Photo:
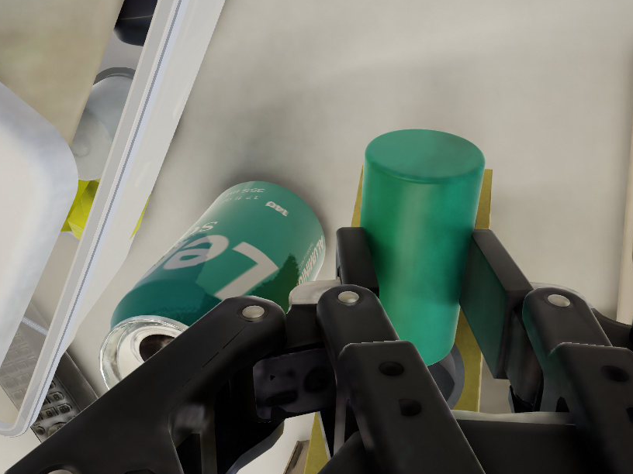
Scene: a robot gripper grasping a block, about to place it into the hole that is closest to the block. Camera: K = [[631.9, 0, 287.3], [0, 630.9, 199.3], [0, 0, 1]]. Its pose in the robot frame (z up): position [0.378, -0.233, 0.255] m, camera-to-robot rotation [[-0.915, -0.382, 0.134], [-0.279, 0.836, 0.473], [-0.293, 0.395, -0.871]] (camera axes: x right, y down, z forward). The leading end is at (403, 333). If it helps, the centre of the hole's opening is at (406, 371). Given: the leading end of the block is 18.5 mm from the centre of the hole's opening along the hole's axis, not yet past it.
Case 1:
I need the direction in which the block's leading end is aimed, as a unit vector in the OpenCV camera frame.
[0.01, 0.86, 0.51]
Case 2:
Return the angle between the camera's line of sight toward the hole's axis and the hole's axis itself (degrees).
18.8 deg
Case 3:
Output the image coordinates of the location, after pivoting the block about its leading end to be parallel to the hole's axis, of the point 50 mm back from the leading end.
(383, 252)
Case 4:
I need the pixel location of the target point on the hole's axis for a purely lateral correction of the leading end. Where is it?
(400, 350)
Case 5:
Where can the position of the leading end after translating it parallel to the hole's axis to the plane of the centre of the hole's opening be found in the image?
(408, 354)
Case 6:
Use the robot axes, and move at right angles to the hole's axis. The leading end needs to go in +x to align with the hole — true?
no
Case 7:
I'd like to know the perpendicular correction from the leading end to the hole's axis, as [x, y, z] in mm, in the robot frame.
[-1.0, 2.8, 4.4]
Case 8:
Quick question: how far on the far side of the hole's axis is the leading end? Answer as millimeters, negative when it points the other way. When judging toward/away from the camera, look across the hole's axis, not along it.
5
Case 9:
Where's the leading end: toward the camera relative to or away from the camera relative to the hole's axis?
away
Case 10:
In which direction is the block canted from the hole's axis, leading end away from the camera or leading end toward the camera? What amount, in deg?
toward, 24.2 deg
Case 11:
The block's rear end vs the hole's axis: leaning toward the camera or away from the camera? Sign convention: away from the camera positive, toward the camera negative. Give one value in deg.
24.2
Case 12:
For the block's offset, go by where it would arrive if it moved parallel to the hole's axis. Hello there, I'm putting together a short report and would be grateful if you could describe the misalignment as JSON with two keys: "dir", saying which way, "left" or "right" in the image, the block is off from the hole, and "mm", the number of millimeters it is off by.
{"dir": "right", "mm": 2}
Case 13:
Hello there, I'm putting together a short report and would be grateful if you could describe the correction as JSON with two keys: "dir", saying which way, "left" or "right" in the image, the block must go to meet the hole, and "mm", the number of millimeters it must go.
{"dir": "left", "mm": 2}
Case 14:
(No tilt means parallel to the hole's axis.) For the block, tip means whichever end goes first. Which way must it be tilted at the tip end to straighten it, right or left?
right
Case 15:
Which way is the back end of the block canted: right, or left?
It's canted right.
